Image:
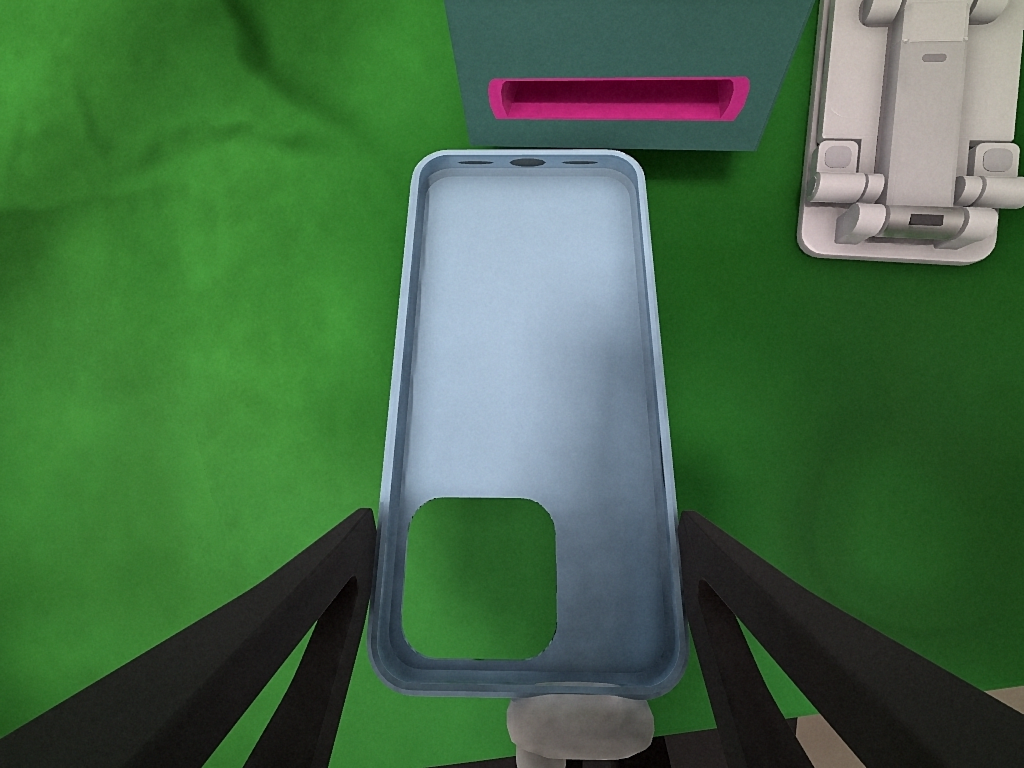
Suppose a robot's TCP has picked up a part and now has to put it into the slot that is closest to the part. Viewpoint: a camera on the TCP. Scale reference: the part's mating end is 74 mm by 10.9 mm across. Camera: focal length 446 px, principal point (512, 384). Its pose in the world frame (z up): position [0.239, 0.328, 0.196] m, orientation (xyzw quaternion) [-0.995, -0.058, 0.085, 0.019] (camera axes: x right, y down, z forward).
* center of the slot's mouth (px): (611, 99)
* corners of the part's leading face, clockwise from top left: (432, 146), (622, 145), (616, 169), (437, 169)
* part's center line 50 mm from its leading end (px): (527, 294)
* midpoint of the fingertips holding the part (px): (525, 528)
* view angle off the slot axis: 27 degrees
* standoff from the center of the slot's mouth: 24.0 mm
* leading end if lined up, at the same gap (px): (605, 142)
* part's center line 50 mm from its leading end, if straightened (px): (496, 269)
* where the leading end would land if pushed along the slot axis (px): (538, 117)
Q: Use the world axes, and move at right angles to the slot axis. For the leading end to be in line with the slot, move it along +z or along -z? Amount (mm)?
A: +z, 5.3 mm
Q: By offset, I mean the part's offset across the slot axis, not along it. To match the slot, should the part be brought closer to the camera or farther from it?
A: Closer
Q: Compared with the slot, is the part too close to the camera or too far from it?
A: Too far
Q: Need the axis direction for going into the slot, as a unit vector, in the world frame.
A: [0.00, 0.88, -0.47]
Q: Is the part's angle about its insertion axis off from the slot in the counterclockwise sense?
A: No.
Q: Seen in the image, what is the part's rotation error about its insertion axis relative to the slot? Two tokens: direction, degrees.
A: clockwise 6
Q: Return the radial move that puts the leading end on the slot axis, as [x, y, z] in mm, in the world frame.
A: [24.8, 2.8, 5.3]
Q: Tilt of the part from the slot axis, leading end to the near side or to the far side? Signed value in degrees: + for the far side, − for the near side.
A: -11
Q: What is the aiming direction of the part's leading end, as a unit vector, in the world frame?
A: [-0.15, 0.96, -0.25]
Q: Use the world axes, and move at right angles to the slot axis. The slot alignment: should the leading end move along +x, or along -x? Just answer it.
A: +x
